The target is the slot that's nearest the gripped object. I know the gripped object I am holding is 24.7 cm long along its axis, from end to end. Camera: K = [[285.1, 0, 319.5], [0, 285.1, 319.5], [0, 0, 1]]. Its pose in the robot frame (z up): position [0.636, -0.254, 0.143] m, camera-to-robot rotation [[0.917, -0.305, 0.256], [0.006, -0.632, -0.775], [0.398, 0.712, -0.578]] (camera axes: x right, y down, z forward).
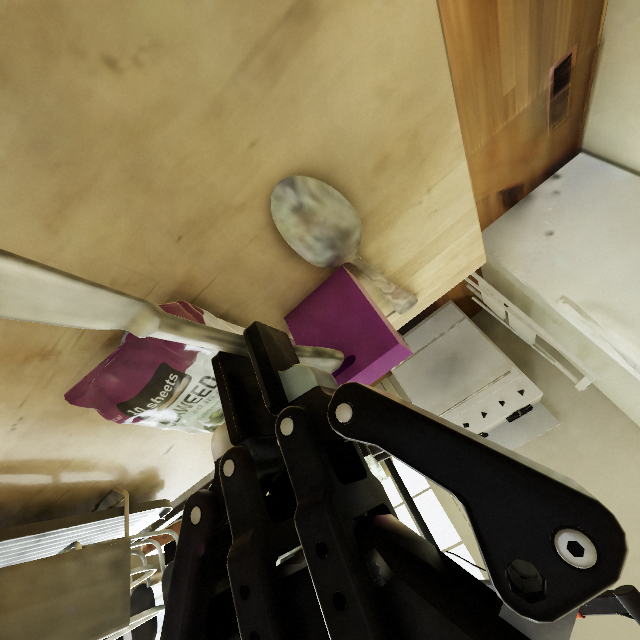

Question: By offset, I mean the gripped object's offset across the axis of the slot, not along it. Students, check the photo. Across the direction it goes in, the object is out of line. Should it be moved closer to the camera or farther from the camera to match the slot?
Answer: Closer

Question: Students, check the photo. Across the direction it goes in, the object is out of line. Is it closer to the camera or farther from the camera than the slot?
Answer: Farther

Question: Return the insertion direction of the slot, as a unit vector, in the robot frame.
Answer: [0.61, -0.79, 0.00]

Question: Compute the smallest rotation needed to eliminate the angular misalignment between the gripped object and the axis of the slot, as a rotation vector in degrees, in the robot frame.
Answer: [-4, -3, -1]

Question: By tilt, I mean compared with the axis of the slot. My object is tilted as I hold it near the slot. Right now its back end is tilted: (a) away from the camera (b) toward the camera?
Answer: b

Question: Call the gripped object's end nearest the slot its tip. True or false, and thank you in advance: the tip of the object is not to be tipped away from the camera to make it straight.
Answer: True

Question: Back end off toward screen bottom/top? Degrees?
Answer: Toward screen bottom, 3°

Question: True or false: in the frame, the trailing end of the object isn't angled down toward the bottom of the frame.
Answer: False
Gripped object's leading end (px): (335, 367)
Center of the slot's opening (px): (339, 368)
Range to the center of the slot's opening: 18.5 cm
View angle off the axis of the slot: 32°
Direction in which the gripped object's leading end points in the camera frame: [0.53, 0.25, 0.81]
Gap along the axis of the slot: 0.0014 m
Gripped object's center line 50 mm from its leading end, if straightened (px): (284, 349)
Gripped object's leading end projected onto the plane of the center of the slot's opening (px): (336, 368)
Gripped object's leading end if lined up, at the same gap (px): (338, 368)
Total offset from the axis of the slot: 0.0021 m
